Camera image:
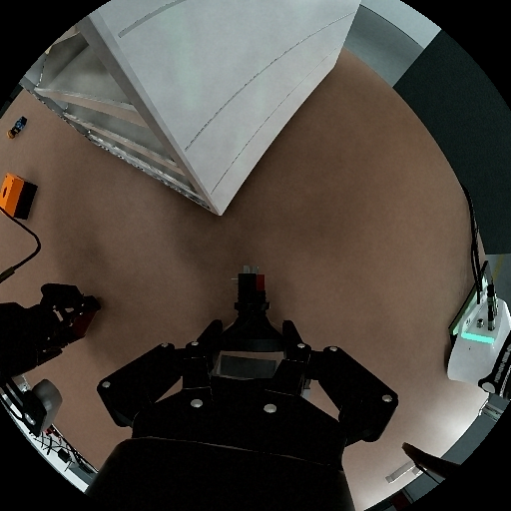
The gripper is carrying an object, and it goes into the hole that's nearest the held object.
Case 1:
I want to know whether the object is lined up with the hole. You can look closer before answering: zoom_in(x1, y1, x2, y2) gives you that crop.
zoom_in(150, 220, 340, 410)
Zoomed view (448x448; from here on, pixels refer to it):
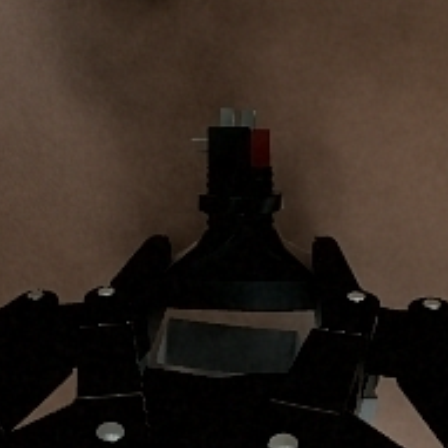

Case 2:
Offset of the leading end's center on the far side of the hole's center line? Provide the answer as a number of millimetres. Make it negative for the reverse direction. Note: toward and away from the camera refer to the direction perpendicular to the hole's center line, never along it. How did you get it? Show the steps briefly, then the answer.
Leading end at (241, 294), hole at (233, 347)
Gap along the axis ≈ 21.9 mm
Pushed straight in, it lands at (233, 347)
Its miss has a component of 0.0 px to the near side
Scale that way ≈ 1.32 px/mm
Offset = 0.0 / 1.32 = 0.0 mm
Answer: 0.0

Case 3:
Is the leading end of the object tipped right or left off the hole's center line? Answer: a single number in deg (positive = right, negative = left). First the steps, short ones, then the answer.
Leading end at (241, 294)
50 mm back along its center line: (239, 152)
If it were straight, that would be at (260, 154)
The difference has a component of 21.1 px left
At about 3.01 px/mm, that's 21.1 / 3.01 = 7.0 mm
Its tail end leans asin(7.0 / 50) = 8° that way, so its leading end points right
Answer: 8

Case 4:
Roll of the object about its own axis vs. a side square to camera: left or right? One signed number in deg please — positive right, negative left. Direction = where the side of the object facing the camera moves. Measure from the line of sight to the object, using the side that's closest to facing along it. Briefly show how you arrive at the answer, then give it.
Across its leading end, its midline runs from (169, 291) to (314, 293)
Square to the camera, that would run from (168, 293) to (313, 291)
So it's rolled about 4° left
Answer: -4

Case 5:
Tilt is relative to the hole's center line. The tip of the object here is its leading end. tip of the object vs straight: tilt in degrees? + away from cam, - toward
-4°

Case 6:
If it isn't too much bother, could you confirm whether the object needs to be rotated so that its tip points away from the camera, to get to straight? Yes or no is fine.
Yes

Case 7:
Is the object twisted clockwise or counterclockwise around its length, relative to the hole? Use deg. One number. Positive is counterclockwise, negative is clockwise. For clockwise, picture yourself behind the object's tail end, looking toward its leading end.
-6

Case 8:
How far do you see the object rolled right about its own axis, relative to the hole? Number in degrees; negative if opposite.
-6

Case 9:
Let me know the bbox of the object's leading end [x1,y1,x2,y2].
[158, 277, 318, 311]

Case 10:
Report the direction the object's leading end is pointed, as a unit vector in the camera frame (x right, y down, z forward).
[0.01, 0.99, -0.11]

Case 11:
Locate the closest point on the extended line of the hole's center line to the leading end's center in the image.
(241, 294)
